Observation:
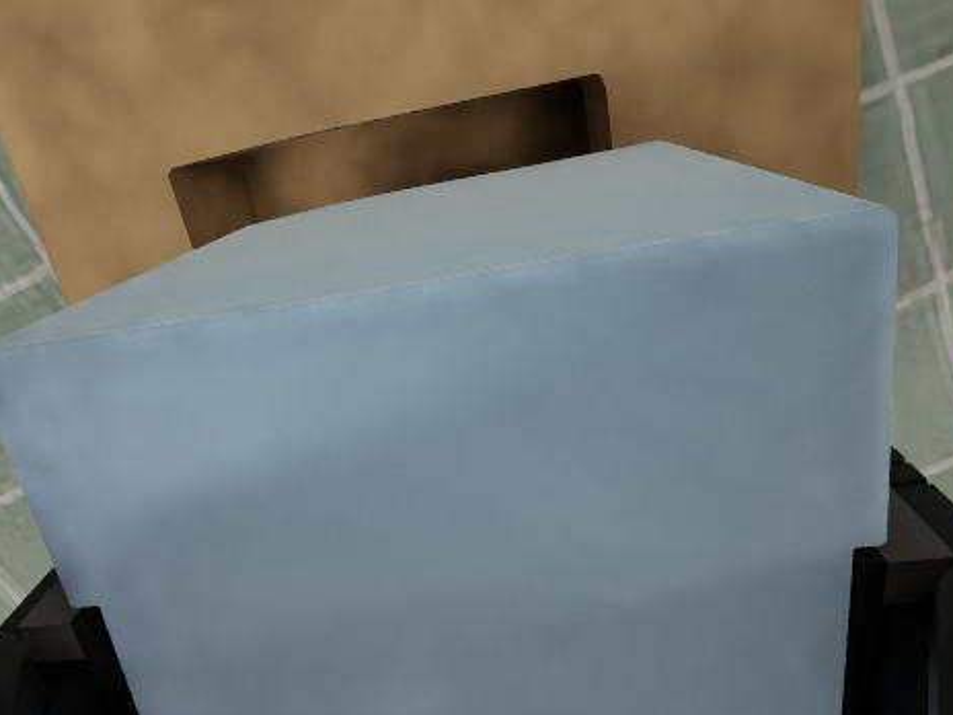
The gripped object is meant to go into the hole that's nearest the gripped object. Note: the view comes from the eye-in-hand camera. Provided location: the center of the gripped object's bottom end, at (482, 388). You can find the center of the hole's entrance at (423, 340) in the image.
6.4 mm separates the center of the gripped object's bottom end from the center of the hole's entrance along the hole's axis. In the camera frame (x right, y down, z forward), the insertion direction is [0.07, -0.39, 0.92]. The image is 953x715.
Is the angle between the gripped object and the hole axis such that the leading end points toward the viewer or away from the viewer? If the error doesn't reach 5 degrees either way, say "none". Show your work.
If it were straight, the gripped object would be seen about 22° from end-on
It's seen about 21° from end-on
Its tail end leans 22 - 21 = 1° toward the viewer, so its leading end points away from the viewer
=> none

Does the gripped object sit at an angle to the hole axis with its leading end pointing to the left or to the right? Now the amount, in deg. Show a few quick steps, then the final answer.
Leading end at (482, 388)
50 mm back along its center line: (472, 547)
If it were straight, that would be at (469, 555)
The difference has a component of 1.3 px to the right
At about 8.88 px/mm, that's 1.3 / 8.88 = 0.1 mm
Its tail end leans asin(0.1 / 50) = 0° that way
=> 0 degrees

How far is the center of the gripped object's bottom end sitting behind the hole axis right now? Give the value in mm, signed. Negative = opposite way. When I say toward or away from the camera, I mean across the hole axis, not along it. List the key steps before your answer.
Leading end at (482, 388), hole at (423, 340)
Gap along the axis ≈ 6.4 mm
Pushed straight in, it lands at (483, 375)
Its miss has a component of 21.7 px away from the viewer
Scale that way ≈ 5.08 px/mm
Offset = 21.7 / 5.08 = 4.3 mm
=> 4.3

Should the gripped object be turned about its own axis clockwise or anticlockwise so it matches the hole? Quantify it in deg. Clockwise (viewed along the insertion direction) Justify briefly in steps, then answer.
Across its leading end, its midline runs from (297, 416) to (680, 358)
Matched to the hole, that would run from (297, 416) to (680, 357)
So it's rolled about 0°
=> 0 degrees

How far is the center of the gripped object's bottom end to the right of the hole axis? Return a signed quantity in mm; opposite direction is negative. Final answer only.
12.2
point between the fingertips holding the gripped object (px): (480, 479)
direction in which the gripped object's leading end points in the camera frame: [0.06, -0.37, 0.93]
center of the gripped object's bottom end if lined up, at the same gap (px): (419, 352)
